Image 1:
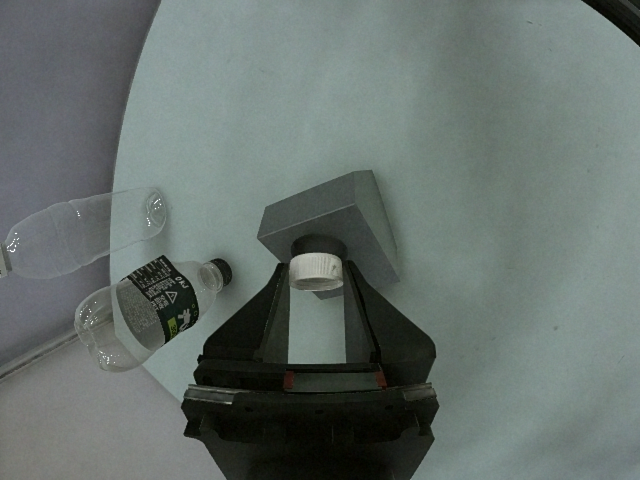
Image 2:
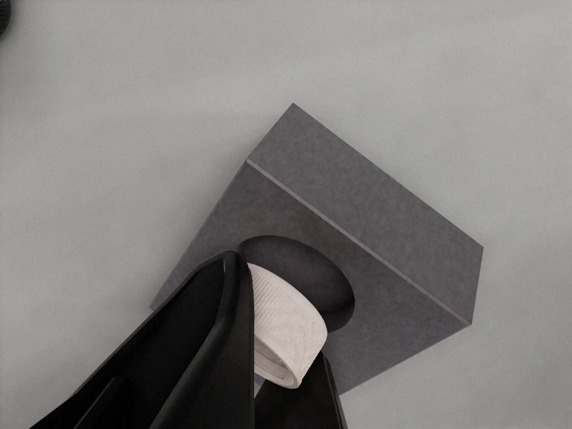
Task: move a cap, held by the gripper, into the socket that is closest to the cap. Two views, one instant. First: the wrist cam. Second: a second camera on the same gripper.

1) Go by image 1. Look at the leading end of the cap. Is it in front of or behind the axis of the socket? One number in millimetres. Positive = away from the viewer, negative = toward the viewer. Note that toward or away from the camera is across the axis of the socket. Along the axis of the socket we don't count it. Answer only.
-0.1

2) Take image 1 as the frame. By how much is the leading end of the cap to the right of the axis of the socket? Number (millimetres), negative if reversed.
-1.6

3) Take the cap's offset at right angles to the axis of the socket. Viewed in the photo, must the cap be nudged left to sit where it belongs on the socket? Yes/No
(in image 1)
No

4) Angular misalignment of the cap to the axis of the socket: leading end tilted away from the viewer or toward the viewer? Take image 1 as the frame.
toward

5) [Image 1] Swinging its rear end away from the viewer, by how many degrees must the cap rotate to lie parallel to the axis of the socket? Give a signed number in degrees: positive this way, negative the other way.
-17.5

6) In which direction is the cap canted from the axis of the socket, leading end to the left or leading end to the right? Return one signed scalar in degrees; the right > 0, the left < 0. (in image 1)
-6.3

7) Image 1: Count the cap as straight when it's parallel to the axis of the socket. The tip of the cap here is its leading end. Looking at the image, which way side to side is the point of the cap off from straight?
Left

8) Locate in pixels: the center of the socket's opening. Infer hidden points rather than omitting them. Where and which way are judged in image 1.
x=319, y=253

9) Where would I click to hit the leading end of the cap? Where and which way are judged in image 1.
x=315, y=260

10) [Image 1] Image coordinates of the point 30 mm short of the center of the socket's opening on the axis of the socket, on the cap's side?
x=315, y=298

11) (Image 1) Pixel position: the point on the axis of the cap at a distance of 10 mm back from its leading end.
x=316, y=277

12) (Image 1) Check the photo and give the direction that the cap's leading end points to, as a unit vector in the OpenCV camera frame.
[-0.02, -0.92, 0.40]

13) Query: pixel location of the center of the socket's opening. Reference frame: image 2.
x=289, y=287

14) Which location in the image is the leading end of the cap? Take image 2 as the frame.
x=278, y=300

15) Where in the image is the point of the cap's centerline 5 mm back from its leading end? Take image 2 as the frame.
x=266, y=316

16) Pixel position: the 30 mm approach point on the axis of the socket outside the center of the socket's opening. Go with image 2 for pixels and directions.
x=236, y=388

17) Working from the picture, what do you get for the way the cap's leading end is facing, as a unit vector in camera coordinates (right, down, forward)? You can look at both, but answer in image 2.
[0.56, -0.69, 0.46]

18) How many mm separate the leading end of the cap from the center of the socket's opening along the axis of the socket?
6.0 mm

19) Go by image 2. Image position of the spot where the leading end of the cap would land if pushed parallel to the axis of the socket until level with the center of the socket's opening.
x=287, y=283

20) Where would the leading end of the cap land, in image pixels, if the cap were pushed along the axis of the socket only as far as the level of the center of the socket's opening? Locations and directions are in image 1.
x=316, y=252

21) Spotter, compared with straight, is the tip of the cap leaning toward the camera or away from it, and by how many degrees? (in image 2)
Toward the camera, 17.0°

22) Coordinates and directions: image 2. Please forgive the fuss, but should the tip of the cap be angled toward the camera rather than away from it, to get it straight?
No

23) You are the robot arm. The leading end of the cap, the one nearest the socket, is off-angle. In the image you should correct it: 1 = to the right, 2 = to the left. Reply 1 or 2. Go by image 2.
2
